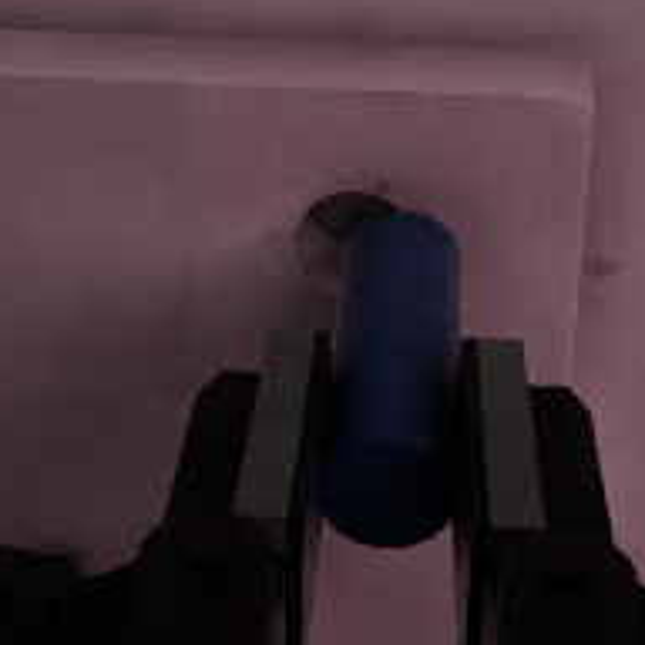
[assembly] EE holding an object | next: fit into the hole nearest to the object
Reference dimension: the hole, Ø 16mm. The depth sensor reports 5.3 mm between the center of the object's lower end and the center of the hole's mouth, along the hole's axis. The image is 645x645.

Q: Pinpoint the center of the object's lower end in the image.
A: (403,259)
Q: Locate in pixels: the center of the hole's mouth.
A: (354,246)
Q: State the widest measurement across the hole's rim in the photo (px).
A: 120 px
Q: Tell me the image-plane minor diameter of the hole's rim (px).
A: 104 px
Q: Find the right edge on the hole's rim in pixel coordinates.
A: (414,251)
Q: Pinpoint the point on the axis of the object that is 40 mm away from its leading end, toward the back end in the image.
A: (390,444)
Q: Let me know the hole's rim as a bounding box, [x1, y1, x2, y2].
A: [294, 193, 414, 297]
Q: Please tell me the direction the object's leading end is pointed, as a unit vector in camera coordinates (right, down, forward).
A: [0.04, -0.43, 0.90]
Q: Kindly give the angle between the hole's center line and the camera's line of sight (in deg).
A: 30°
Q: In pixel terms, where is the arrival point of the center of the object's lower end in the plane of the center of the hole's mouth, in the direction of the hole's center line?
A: (404,239)
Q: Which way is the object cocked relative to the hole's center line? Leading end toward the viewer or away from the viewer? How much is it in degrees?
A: 0°
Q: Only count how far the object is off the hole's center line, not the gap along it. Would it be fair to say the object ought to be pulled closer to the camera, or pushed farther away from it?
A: pushed
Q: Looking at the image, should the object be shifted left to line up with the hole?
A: Yes
